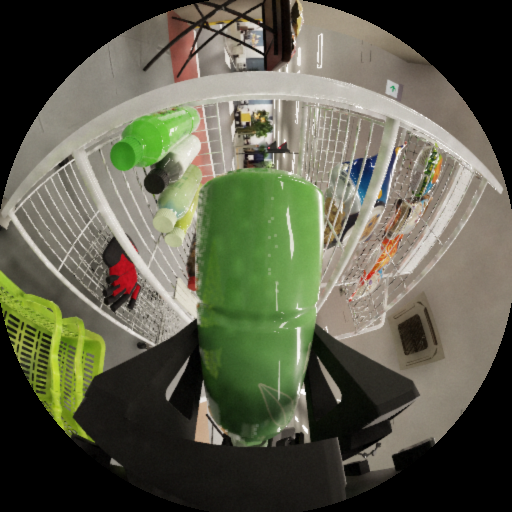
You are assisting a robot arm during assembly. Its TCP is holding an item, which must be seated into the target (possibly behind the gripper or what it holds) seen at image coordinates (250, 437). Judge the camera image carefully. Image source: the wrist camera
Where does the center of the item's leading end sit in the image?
[250, 433]
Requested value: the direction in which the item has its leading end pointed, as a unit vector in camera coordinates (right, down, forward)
[-0.04, 1.00, 0.07]
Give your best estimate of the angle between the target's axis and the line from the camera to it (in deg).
37°
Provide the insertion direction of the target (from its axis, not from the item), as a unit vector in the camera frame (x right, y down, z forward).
[0.05, 0.99, -0.09]
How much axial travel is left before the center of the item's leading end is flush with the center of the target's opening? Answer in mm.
6 mm
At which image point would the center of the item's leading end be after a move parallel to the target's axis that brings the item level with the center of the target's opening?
[250, 437]
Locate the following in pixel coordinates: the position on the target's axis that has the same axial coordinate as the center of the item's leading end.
[250, 433]
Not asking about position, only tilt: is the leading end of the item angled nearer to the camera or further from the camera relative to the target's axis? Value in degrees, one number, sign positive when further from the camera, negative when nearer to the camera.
10
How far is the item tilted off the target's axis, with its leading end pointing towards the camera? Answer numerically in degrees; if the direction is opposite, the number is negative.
-10
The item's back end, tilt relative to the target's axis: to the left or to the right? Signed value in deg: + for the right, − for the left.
4
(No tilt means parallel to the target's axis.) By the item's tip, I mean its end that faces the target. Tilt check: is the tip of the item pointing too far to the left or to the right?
left
